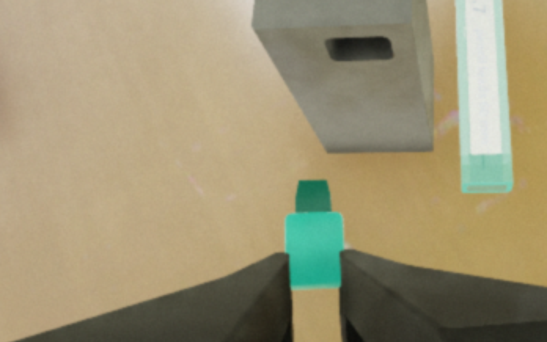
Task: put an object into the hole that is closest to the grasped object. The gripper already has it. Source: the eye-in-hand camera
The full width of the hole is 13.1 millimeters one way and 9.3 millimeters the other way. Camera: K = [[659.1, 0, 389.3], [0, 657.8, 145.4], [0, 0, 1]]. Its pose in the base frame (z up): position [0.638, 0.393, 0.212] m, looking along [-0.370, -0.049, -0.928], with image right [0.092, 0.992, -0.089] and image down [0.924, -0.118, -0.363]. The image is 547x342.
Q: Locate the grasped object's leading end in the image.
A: (312, 181)

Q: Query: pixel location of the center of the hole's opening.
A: (359, 49)

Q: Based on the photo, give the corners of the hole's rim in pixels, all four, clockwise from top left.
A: (322, 38), (389, 36), (394, 59), (332, 61)

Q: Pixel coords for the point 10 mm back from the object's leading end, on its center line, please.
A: (314, 234)

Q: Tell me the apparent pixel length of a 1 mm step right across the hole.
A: 5.0

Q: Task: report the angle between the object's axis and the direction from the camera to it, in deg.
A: 71°

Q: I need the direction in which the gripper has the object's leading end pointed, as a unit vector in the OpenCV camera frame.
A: [-0.07, -0.93, 0.37]

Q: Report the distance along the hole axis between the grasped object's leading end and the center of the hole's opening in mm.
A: 27 mm

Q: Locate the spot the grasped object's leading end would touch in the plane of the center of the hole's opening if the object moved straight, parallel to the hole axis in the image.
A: (322, 53)

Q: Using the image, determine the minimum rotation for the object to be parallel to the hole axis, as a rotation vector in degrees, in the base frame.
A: [0, 0, -6]

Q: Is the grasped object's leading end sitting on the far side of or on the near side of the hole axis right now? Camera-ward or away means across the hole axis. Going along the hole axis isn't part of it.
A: far side

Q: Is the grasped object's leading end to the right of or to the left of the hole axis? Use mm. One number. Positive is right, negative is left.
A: -7

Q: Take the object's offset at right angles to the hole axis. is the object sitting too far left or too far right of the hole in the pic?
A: too far left

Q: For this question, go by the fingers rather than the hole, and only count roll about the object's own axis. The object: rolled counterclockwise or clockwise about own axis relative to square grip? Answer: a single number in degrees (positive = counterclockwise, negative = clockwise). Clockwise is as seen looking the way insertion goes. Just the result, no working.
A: 0

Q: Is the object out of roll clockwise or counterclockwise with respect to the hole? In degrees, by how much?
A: clockwise, 13°

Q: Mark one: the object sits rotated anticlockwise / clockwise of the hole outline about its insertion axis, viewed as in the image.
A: clockwise

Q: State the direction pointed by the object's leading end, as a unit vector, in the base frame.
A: [-1.00, 0.02, 0.00]

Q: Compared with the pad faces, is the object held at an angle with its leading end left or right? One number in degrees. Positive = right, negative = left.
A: 1

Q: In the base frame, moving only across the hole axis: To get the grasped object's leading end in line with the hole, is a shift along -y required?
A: no

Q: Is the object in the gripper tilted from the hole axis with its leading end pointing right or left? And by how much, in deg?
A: left, 6°

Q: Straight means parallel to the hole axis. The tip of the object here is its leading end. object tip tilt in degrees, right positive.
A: -6
